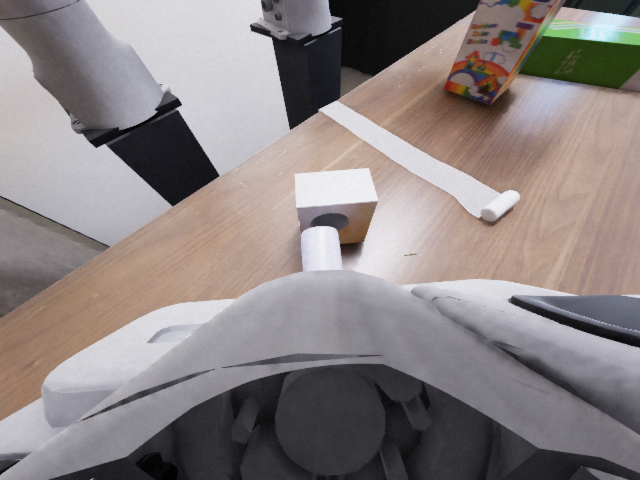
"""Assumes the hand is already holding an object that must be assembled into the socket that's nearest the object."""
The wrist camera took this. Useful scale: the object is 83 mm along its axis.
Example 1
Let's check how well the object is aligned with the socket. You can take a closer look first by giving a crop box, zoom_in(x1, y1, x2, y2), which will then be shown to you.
zoom_in(260, 190, 370, 300)
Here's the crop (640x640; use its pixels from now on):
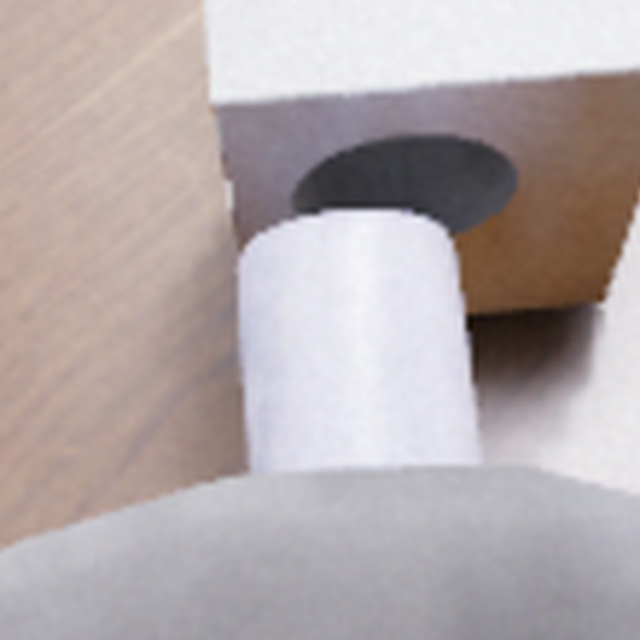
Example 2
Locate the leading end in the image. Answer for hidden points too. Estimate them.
(345, 251)
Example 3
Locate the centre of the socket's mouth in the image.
(405, 194)
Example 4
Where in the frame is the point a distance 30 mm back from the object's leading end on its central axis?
(361, 426)
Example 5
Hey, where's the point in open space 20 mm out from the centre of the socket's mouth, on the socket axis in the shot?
(419, 299)
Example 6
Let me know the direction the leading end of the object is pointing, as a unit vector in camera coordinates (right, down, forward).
[-0.09, -0.90, 0.42]
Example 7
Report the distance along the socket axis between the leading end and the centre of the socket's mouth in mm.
10 mm
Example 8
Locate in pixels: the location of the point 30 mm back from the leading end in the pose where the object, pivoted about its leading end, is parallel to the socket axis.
(362, 421)
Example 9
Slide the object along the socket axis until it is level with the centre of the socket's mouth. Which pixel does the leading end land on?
(340, 202)
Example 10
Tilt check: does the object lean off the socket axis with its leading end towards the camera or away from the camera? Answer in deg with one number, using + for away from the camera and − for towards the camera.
-5
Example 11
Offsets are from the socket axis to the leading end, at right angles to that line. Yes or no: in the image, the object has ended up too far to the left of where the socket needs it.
Yes
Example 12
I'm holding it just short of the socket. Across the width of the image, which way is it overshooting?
To the left.
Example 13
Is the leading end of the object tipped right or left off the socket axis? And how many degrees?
right, 1°
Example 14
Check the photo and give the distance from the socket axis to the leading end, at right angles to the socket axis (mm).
11 mm
